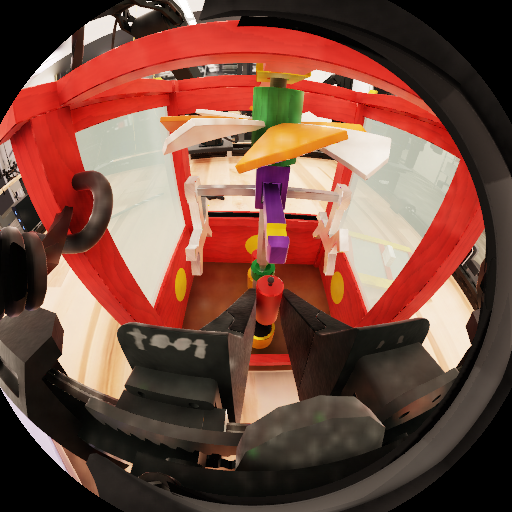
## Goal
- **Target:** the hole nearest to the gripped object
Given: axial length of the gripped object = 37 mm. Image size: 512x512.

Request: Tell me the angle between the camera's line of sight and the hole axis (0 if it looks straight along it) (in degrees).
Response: 25
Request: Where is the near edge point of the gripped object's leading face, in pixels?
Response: (264, 325)
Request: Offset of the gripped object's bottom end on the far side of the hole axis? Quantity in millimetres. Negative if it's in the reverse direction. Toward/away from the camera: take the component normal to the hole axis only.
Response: 2.1
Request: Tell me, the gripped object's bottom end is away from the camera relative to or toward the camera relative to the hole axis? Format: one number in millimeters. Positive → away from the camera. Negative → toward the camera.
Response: 2.1
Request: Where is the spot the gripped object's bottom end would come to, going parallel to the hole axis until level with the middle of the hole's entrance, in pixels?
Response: (264, 324)
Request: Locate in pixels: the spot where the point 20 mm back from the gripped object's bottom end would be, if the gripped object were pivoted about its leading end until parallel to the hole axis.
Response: (268, 299)
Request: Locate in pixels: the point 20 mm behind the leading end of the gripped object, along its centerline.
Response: (268, 298)
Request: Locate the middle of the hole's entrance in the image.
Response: (260, 326)
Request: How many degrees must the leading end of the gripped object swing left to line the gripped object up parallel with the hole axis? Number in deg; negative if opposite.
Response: 1
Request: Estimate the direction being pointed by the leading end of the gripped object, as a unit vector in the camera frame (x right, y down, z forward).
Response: [-0.03, 0.73, 0.68]
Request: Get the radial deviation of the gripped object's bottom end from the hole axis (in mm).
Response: 3.2
